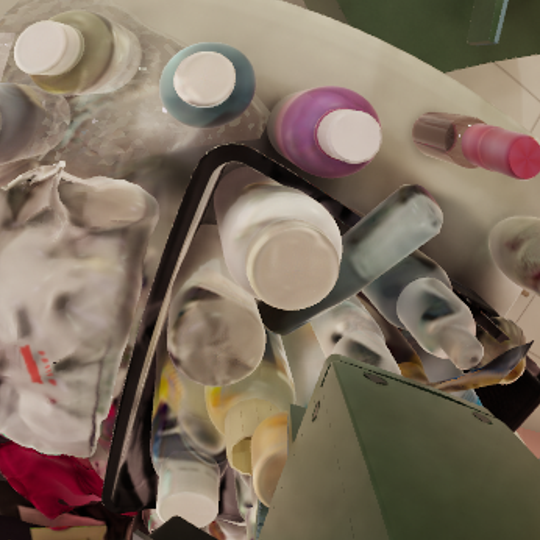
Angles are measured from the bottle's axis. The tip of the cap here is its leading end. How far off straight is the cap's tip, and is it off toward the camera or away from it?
15°, away from the camera
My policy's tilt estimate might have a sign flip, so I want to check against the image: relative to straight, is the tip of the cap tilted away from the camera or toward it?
The tip is tilted away from the camera.
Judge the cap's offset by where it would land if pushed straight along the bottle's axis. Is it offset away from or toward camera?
Toward
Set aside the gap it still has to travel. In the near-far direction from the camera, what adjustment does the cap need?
Move it farther from the camera.
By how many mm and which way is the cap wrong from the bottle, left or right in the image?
17.2 mm right
